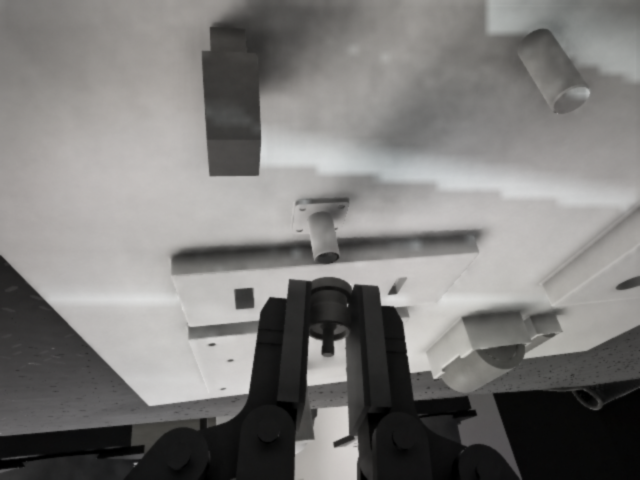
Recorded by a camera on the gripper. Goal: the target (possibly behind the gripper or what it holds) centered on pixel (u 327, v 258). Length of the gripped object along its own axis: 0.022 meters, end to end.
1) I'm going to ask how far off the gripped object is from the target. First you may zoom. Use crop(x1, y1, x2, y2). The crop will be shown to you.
crop(240, 200, 410, 370)
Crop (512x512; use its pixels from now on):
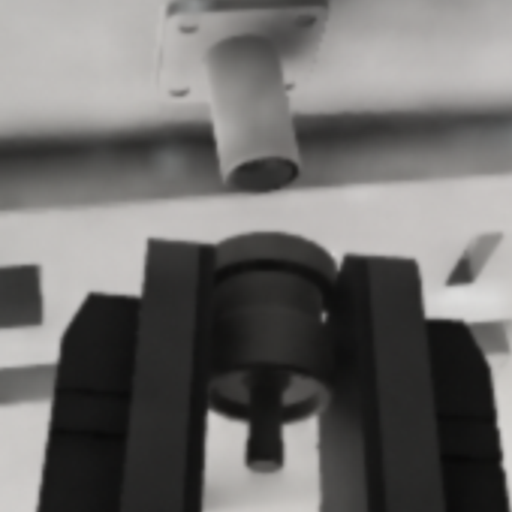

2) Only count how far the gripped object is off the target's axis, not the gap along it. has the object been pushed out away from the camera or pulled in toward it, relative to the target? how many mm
pushed out away from the camera, 6.8 mm

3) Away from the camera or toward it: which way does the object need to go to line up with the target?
toward

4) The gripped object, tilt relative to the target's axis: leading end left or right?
Right

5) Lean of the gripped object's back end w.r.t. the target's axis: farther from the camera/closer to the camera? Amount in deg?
Closer, 7.5 degrees

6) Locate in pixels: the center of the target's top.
[262, 176]

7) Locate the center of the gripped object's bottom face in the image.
[267, 267]

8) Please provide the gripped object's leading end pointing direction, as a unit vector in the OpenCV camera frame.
[0.03, -0.79, 0.61]

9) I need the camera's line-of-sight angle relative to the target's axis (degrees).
61.9 degrees

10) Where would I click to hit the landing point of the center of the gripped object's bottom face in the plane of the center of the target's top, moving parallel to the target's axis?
[257, 207]
